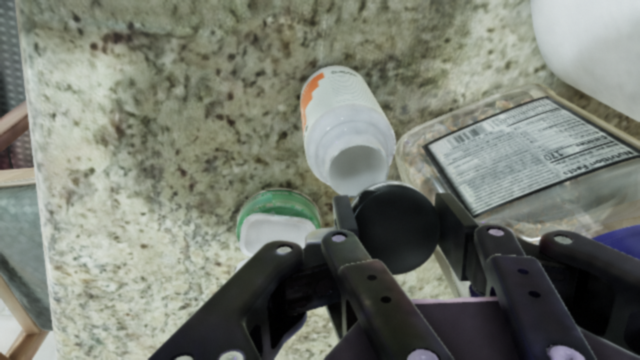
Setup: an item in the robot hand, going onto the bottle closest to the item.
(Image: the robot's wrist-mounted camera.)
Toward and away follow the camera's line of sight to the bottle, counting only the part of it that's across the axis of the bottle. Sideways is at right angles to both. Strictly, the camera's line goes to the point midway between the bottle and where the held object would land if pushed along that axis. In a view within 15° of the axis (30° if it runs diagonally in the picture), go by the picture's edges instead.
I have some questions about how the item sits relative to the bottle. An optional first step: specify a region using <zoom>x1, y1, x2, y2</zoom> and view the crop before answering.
<zoom>300, 130, 480, 310</zoom>
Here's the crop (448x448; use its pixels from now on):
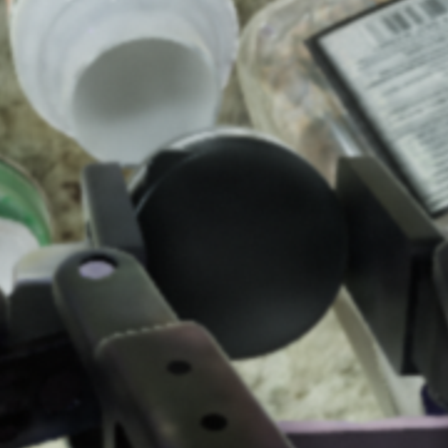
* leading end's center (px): [220, 231]
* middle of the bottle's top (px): [144, 103]
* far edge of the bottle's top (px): [166, 164]
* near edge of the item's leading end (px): [183, 132]
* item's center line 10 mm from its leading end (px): [230, 246]
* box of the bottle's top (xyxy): [65, 32, 223, 168]
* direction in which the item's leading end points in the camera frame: [0.02, -0.16, 0.99]
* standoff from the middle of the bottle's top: 2.41 cm
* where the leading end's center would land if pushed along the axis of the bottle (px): [193, 158]
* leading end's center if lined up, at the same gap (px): [166, 173]

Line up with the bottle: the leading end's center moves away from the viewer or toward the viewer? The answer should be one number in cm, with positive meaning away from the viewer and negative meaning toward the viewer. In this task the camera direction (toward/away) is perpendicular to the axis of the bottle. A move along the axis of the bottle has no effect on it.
-1.68

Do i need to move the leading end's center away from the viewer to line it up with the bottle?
no

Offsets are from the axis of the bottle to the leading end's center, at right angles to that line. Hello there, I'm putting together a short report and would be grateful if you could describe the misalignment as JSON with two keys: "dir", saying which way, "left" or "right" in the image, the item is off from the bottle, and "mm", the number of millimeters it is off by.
{"dir": "right", "mm": 5.6}

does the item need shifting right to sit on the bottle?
no

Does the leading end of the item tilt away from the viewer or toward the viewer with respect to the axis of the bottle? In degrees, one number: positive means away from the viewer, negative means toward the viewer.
24
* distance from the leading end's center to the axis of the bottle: 1.77 cm
